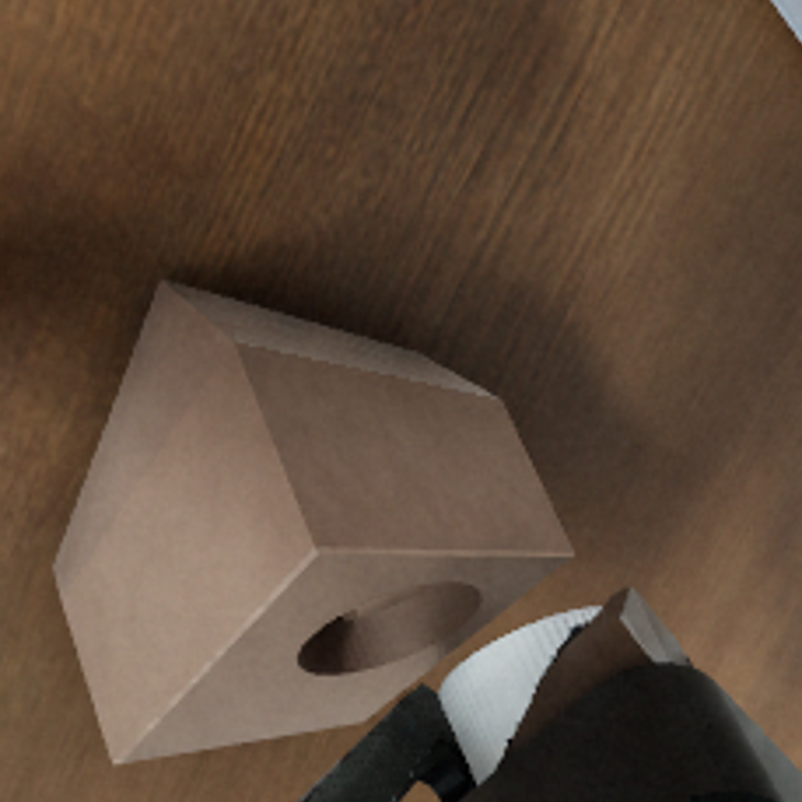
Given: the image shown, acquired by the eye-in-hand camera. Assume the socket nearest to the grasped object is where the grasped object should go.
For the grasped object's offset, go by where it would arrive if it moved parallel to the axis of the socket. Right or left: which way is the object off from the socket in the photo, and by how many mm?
Right, 18.1 mm

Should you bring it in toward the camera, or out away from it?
Out away from it

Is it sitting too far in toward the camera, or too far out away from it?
Too far in toward the camera

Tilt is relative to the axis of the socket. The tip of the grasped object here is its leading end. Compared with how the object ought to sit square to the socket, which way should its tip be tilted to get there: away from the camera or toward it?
Toward it
